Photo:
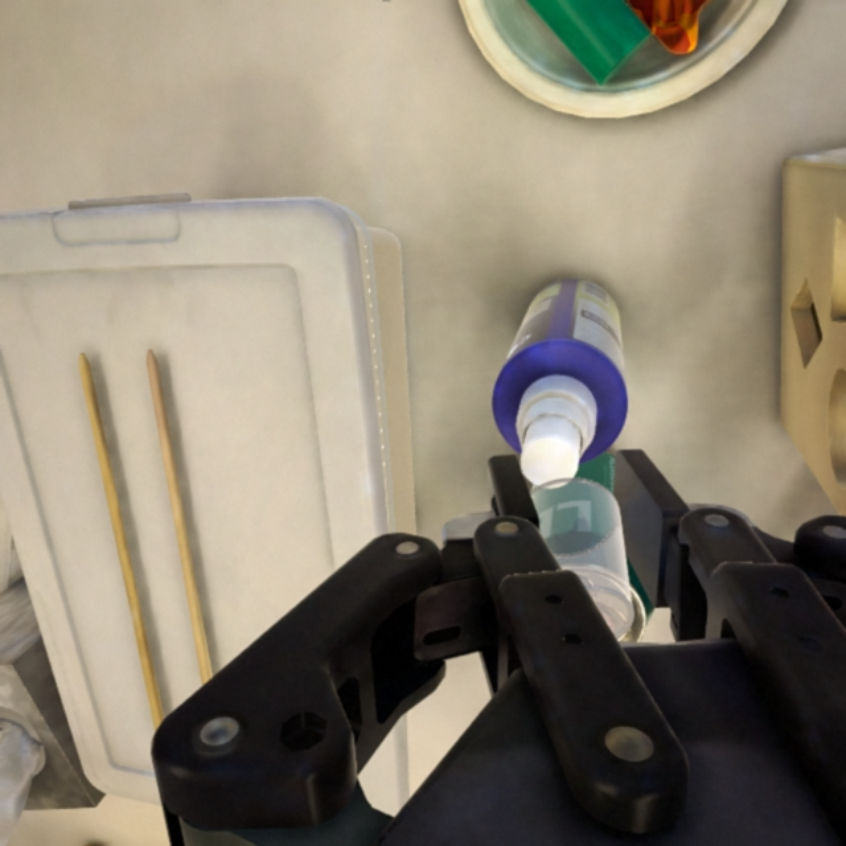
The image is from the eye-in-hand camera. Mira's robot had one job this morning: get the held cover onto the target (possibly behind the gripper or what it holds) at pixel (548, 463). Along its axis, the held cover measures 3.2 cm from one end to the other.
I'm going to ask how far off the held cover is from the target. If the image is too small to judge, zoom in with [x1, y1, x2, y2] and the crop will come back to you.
[460, 370, 690, 600]
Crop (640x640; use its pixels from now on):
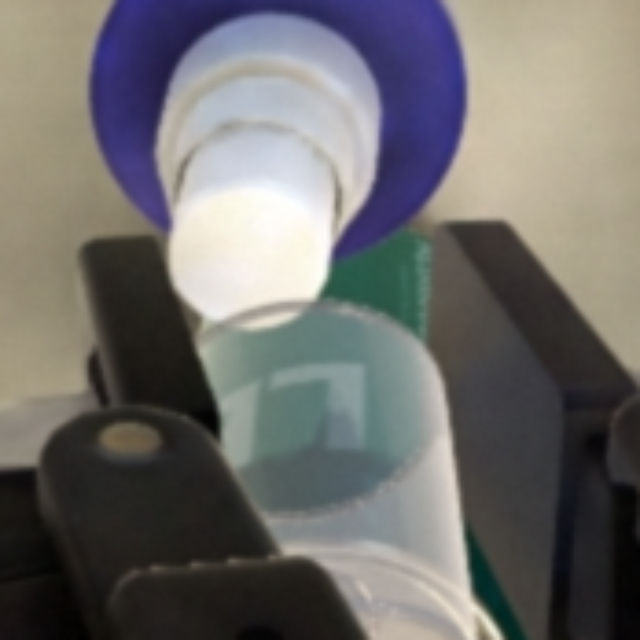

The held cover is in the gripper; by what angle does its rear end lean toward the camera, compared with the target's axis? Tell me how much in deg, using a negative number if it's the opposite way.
-11.7

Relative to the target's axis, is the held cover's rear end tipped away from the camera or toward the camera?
away

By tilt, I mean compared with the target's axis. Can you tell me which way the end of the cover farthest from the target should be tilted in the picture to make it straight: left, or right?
Left

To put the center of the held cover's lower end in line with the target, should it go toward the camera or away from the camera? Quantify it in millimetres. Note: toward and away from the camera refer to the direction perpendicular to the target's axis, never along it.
away, 6.0 mm
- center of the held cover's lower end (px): (295, 412)
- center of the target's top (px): (247, 260)
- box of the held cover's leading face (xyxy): [148, 297, 443, 517]
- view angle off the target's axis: 24.9°
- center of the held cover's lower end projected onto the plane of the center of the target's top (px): (312, 219)
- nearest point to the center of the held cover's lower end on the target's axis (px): (214, 459)
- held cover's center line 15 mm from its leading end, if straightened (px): (286, 502)
